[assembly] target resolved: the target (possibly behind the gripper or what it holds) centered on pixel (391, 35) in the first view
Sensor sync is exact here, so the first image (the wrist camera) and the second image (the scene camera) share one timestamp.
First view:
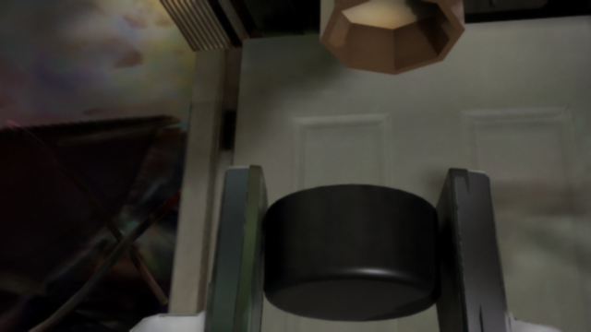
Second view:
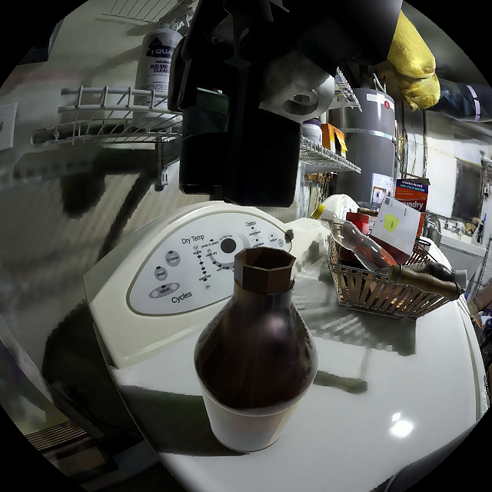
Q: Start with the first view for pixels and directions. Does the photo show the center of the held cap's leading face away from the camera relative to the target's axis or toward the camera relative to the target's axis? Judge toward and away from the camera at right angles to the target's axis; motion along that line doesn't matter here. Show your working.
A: The first view: leading end at [350, 218], target at [391, 35]
The second view: leading end at [223, 183], target at [265, 256]
Let g be the gap along the axis, d the offset away from the first view's camera, and s the offset to the right in the first view
s ≈ -7.8 mm
In the first view it looks 32.1 mm out along the axis: 0.81 g + 0.59 d + 0.02 s = 32.1
In the second view it looks 23.9 mm out along the axis: 0.92 g - 0.29 d - 0.26 s = 23.9
Solving: g = 28.6 mm, d = 15.4 mm
Final answer: away
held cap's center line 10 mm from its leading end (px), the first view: [351, 271]
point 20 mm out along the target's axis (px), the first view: [394, 135]
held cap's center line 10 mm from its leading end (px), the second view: [224, 155]
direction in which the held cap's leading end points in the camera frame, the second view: [-0.05, 0.94, 0.34]
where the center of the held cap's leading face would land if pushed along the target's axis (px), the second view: [222, 259]
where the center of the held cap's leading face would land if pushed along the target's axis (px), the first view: [350, 84]
